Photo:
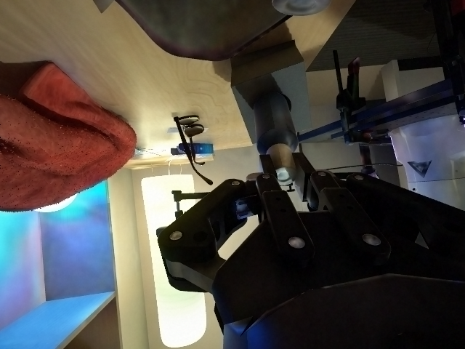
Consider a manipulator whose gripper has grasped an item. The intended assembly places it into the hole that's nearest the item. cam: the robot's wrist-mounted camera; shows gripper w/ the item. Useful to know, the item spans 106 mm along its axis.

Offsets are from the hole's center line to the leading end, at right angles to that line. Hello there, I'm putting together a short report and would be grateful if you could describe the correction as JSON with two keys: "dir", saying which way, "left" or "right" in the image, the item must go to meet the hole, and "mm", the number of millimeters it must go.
{"dir": "right", "mm": 2.9}
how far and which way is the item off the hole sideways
2.9 mm left
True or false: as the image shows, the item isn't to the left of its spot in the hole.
False
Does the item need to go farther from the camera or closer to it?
Farther from the camera, by 5.8 mm.
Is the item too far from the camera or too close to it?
Too close to the camera, by 5.8 mm.
